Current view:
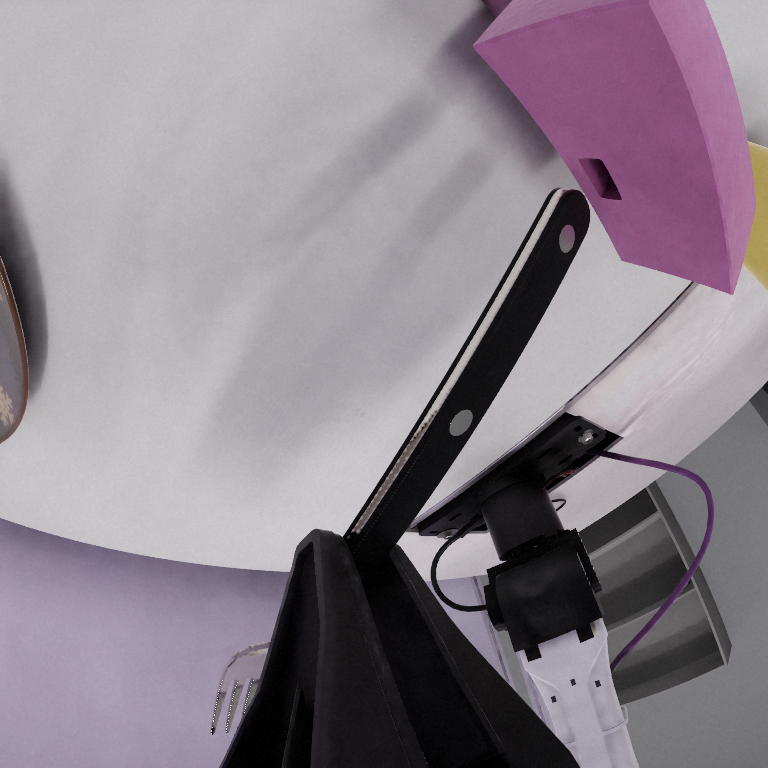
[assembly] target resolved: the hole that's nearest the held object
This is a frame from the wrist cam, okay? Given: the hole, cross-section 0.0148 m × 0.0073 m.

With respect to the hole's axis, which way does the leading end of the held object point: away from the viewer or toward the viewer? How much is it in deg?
0°

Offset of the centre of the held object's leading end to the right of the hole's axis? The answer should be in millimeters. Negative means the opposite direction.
-3.3

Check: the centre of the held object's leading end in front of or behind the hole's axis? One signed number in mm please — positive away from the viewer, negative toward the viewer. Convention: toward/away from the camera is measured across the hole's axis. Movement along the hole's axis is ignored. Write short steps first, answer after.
Leading end at (577, 195), hole at (601, 179)
Gap along the axis ≈ 10.1 mm
Pushed straight in, it lands at (592, 166)
Its miss has a component of 7.6 px toward the viewer
Scale that way ≈ 2.23 px/mm
Offset = 7.6 / 2.23 = 3.4 mm
Answer: -3.4

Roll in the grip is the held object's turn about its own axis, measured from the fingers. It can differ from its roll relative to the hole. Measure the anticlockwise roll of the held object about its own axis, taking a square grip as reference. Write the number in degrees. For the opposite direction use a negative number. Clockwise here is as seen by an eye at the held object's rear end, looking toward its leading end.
-7

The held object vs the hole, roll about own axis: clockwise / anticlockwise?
Clockwise
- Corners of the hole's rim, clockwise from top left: (576, 158), (601, 158), (623, 200), (600, 197)
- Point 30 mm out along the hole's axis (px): (553, 274)
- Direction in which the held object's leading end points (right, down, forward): [0.51, -0.85, -0.14]
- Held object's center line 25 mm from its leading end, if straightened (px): (532, 281)
